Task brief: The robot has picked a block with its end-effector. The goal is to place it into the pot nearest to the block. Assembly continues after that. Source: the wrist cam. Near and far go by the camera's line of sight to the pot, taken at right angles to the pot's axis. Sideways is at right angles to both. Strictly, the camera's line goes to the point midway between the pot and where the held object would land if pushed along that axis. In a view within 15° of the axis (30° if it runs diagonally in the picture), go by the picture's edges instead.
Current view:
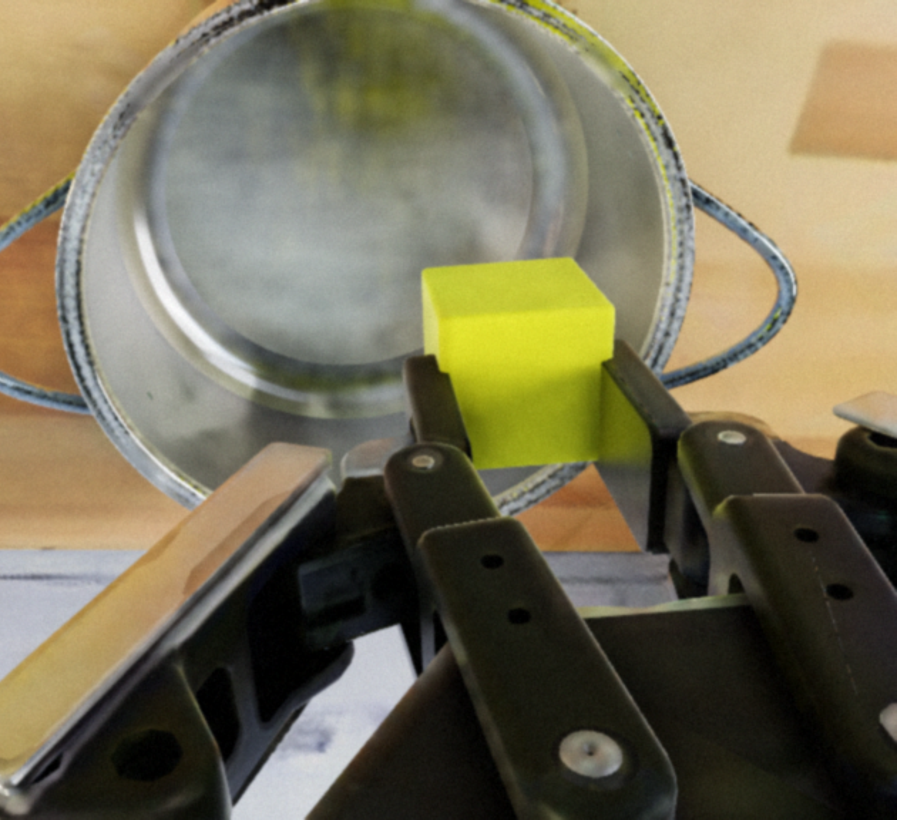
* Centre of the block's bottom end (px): (496, 332)
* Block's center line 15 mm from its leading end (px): (511, 361)
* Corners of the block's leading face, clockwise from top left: (420, 266), (572, 255), (567, 393), (425, 404)
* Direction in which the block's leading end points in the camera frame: [-0.03, -0.44, 0.90]
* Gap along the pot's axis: 11.7 mm
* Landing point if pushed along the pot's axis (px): (483, 306)

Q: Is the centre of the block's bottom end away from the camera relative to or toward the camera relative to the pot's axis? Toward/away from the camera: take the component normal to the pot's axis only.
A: Away

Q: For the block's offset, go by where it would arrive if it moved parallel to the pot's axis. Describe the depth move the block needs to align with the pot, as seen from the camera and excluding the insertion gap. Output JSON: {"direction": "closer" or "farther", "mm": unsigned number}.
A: {"direction": "closer", "mm": 8.6}

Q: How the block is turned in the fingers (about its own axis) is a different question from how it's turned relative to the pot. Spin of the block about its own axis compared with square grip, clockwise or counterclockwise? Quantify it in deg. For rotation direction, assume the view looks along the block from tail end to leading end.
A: 0°

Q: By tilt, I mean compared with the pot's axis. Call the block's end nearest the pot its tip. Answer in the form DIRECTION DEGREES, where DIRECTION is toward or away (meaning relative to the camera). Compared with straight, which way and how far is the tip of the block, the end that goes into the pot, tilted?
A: away 8

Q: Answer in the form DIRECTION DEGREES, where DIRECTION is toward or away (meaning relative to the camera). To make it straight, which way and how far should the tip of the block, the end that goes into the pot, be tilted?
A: toward 8

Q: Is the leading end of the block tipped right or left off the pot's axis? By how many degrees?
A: Right, 1°

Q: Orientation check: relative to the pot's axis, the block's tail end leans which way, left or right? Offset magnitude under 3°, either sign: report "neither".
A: neither
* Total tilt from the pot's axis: 8°
